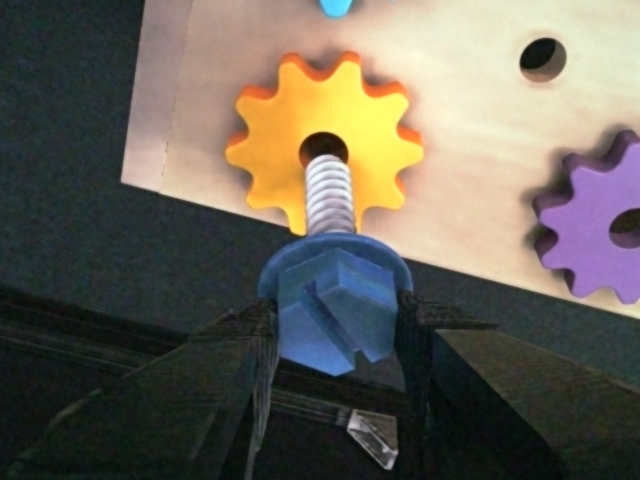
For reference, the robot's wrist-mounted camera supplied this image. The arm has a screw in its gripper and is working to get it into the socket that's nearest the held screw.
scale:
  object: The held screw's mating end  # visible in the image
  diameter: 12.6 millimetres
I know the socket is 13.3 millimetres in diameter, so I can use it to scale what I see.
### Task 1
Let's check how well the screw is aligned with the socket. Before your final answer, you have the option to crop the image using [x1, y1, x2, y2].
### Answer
[220, 80, 430, 290]
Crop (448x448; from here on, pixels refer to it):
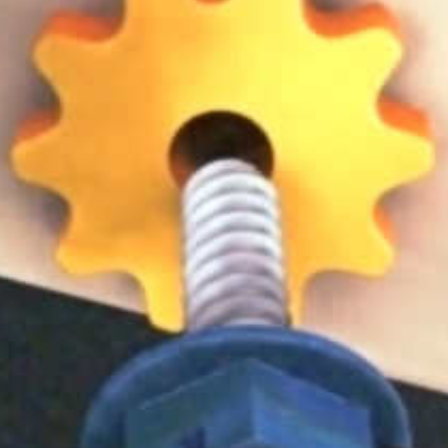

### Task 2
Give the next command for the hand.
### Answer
Tilt the screw's back end 5 deg left and 8 deg closer to the camera, pivoting on its leading end. Move the screw 0.9 mm left and 4.1 mm closer to the camera. Then slide it straight in.
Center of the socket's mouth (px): (220, 160)
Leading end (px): (224, 194)
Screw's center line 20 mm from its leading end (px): (230, 291)
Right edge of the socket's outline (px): (273, 165)
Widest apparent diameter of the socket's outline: 106 px
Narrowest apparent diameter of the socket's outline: 96 px
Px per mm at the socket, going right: 7.9
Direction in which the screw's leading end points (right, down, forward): [-0.03, -0.65, 0.76]
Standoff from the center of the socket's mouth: 1.3 mm
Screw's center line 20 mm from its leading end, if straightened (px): (217, 270)
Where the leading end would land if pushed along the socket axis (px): (225, 189)
